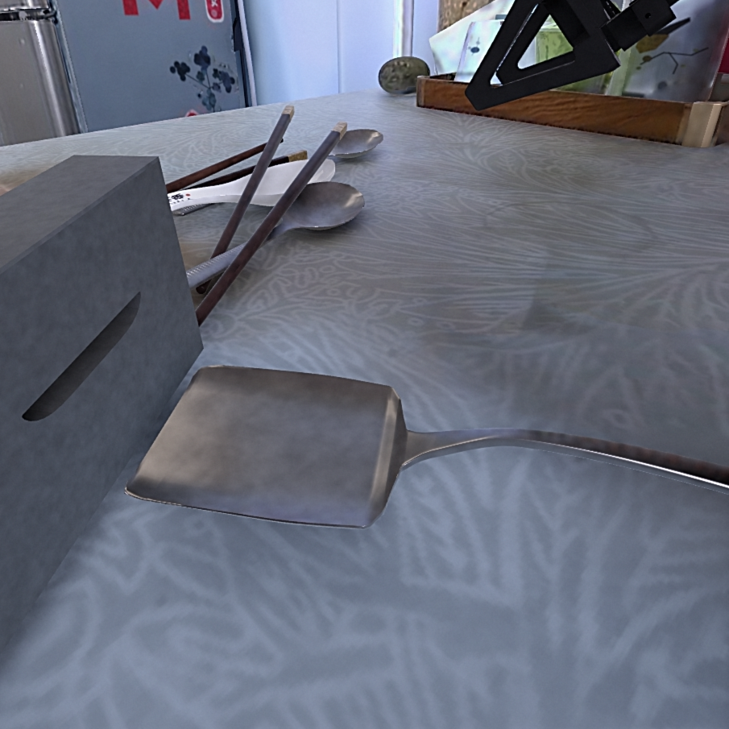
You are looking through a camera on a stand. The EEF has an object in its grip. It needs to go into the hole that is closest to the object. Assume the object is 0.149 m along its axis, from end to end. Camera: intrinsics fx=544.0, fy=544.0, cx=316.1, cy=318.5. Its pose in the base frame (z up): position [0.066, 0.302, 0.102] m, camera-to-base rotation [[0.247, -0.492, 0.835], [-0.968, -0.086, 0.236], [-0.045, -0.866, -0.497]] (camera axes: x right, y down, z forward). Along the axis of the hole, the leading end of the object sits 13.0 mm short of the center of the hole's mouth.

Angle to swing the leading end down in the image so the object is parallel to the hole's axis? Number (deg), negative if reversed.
-1
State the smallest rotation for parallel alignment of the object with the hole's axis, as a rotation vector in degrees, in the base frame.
[1, 0, -1]
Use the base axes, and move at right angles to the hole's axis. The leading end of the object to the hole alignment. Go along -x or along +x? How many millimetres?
+x, 0.2 mm
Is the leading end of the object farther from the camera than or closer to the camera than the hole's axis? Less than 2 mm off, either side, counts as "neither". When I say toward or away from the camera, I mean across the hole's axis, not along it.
farther
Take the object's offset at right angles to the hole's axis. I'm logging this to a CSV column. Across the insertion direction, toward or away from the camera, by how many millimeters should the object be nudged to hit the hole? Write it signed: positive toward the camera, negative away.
10.6
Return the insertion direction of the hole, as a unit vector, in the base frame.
[0.00, 1.00, 0.00]
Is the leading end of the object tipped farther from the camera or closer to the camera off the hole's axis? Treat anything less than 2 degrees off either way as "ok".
ok
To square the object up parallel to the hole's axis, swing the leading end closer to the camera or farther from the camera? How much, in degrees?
0 degrees
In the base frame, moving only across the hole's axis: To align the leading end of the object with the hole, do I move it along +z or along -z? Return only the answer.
+z
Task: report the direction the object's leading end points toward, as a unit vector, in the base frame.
[-0.02, 1.00, -0.02]
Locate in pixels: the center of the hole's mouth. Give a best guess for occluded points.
(93, 354)
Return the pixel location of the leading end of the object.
(164, 424)
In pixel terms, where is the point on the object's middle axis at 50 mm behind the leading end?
(397, 452)
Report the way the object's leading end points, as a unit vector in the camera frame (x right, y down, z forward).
[-0.97, -0.06, 0.23]
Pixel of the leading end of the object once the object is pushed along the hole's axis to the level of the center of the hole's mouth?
(111, 417)
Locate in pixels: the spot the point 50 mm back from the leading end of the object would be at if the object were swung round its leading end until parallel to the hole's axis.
(397, 458)
